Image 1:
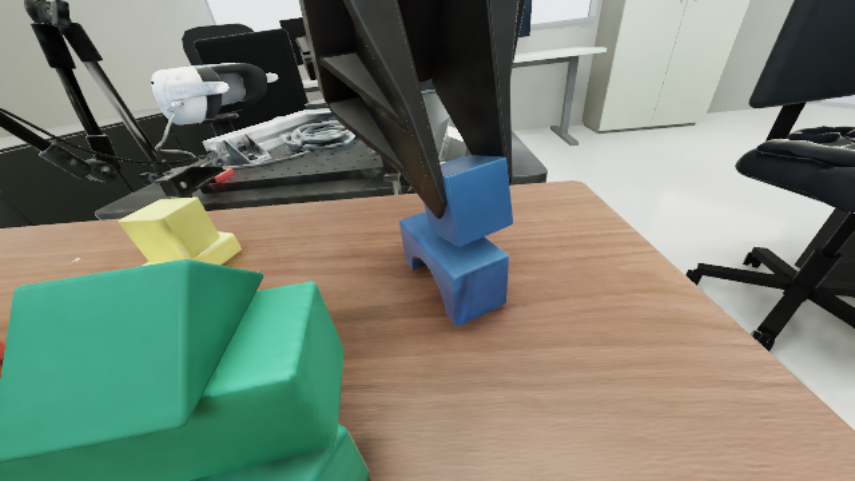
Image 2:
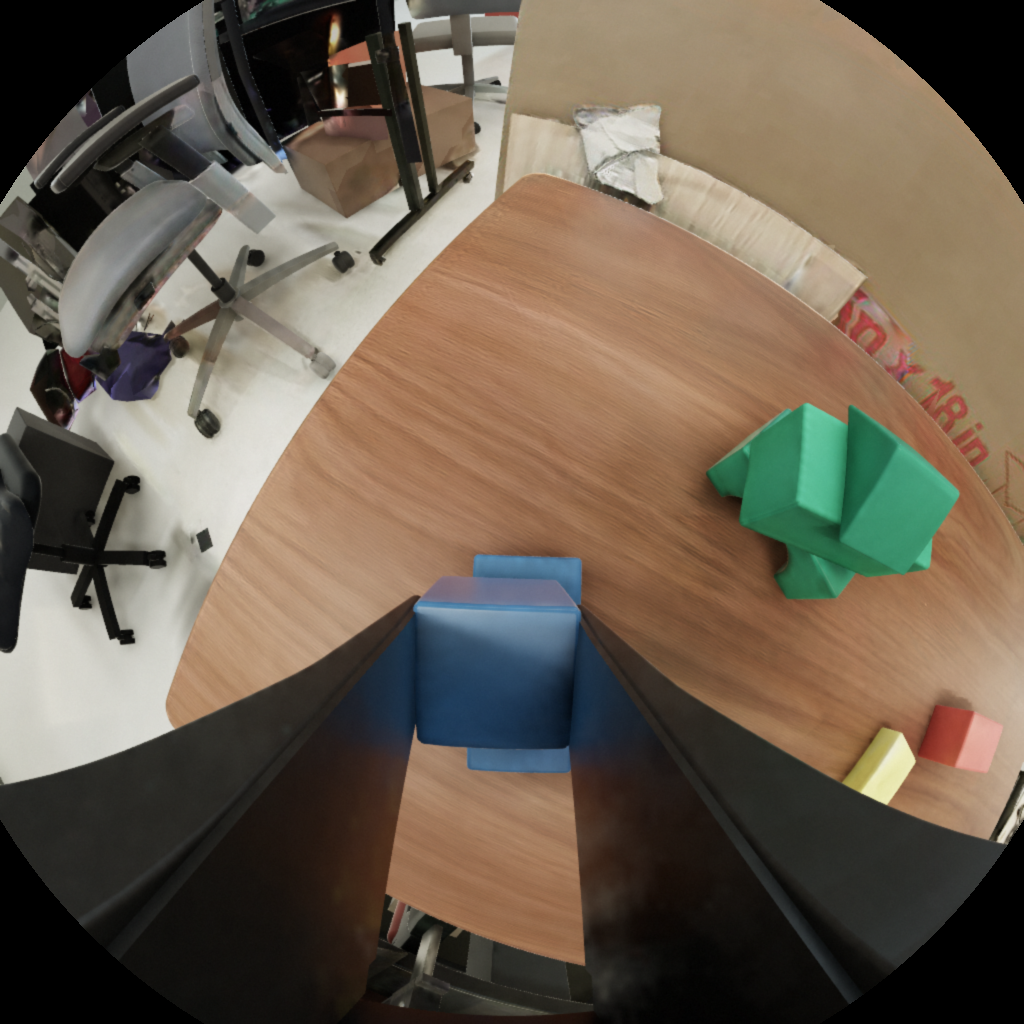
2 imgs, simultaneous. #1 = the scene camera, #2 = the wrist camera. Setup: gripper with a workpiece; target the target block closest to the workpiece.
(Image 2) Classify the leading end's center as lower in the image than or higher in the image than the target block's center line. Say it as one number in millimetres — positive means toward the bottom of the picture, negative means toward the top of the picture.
-10.2

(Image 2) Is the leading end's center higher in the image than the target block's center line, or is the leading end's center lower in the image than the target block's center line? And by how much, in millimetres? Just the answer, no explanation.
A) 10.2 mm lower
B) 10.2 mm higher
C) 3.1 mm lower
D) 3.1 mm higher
B

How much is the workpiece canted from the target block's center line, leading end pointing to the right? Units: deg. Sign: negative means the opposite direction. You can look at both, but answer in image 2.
-2

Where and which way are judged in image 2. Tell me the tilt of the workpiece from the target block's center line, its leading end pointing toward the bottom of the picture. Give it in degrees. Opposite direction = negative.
-11

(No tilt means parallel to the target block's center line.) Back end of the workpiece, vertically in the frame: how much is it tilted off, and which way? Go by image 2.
11°, down
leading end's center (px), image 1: (469, 227)
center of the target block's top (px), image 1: (446, 234)
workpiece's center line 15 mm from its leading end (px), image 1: (464, 196)
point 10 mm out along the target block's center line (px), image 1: (445, 217)
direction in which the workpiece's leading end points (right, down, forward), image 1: [0.22, 0.89, 0.40]
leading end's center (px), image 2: (497, 634)
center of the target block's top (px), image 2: (523, 670)
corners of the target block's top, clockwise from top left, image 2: (473, 553), (583, 557), (572, 774), (465, 771)
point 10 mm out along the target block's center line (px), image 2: (524, 678)
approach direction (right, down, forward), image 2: [0.01, 0.18, 0.98]
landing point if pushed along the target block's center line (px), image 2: (498, 632)
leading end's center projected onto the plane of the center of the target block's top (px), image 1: (470, 239)

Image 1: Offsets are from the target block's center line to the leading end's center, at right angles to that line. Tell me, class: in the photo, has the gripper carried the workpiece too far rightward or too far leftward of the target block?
It has carried it too far rightward.

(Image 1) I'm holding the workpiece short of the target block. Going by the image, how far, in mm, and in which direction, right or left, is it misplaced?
11.0 mm, right

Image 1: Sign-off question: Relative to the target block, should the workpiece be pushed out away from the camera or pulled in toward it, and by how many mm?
Out away from the camera, 5.1 mm

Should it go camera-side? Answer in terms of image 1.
No.
